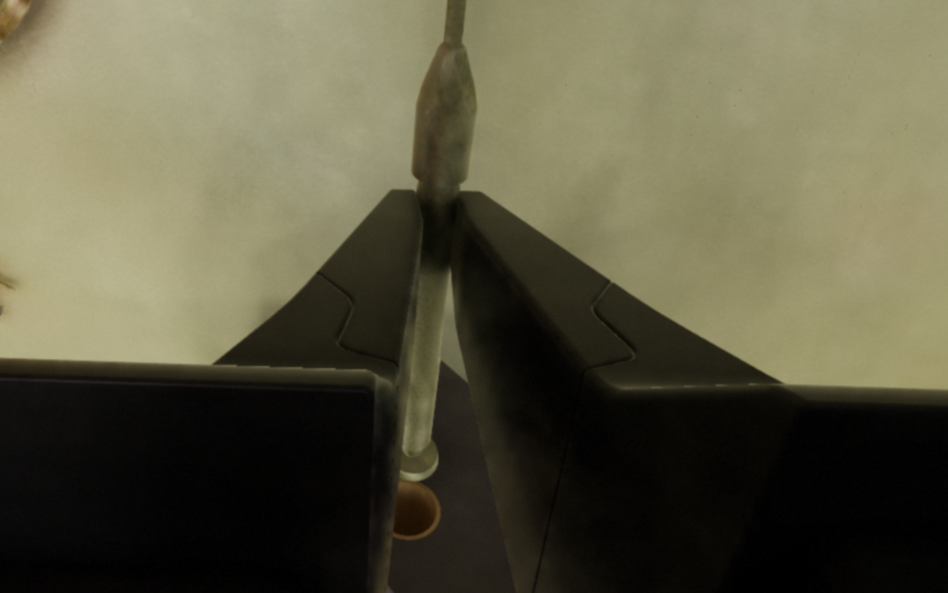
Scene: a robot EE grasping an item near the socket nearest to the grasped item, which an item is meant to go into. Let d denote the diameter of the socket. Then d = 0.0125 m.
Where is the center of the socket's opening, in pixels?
(406, 508)
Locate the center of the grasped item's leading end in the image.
(410, 462)
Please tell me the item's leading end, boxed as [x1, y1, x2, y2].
[385, 440, 436, 485]
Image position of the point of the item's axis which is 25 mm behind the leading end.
(419, 380)
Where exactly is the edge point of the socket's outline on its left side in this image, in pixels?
(376, 503)
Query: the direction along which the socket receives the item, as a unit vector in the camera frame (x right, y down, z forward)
[0.00, 0.86, 0.50]
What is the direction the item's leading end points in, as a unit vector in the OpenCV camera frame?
[0.00, 0.82, 0.57]
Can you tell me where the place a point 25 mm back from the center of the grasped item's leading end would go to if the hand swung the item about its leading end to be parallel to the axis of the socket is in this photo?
(418, 371)
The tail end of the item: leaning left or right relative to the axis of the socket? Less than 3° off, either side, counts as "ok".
ok
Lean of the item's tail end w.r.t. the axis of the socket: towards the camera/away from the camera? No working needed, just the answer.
Towards
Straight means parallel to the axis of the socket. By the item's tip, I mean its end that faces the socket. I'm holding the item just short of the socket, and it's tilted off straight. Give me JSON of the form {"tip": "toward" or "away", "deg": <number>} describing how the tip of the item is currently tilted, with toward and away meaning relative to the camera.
{"tip": "away", "deg": 5}
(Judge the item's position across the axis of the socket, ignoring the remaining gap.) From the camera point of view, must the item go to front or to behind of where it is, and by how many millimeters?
To front, 1.5 mm
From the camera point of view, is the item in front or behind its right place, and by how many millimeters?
Behind, 1.5 mm
